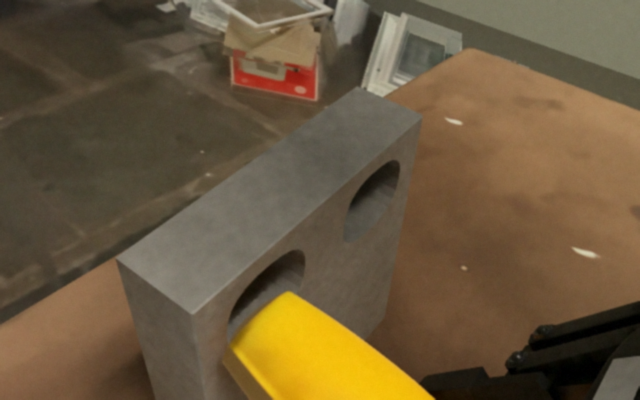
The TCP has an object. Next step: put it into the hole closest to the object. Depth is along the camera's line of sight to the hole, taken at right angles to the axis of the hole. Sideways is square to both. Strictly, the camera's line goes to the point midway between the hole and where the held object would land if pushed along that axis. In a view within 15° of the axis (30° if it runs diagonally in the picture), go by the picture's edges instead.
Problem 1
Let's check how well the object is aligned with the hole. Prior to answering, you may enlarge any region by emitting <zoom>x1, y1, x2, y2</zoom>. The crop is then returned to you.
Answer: <zoom>80, 120, 360, 400</zoom>
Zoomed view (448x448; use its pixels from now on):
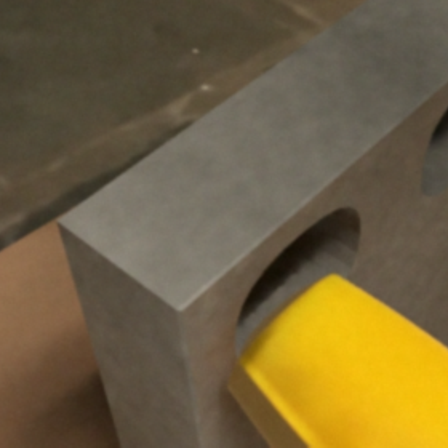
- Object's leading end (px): (271, 319)
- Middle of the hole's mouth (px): (301, 286)
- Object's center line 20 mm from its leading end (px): (362, 404)
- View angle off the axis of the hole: 66°
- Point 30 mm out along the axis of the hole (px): (443, 382)
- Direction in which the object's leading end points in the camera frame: [-0.75, -0.61, 0.28]
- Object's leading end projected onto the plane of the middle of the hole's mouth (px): (259, 311)

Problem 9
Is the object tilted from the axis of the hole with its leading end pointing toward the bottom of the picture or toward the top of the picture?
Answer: Up

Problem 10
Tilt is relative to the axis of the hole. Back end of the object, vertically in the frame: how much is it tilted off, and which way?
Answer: 7°, down

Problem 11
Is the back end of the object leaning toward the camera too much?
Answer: No

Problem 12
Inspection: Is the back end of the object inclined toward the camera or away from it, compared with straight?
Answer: The back end is inclined 11° away from the camera.

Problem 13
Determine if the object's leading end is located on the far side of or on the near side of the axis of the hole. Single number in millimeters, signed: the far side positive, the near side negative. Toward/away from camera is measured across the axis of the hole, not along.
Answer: -8

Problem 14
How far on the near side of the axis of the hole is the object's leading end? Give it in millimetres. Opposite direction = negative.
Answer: 8

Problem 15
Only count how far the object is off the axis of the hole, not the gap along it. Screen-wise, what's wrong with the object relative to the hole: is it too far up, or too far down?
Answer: It's too far down on the screen.
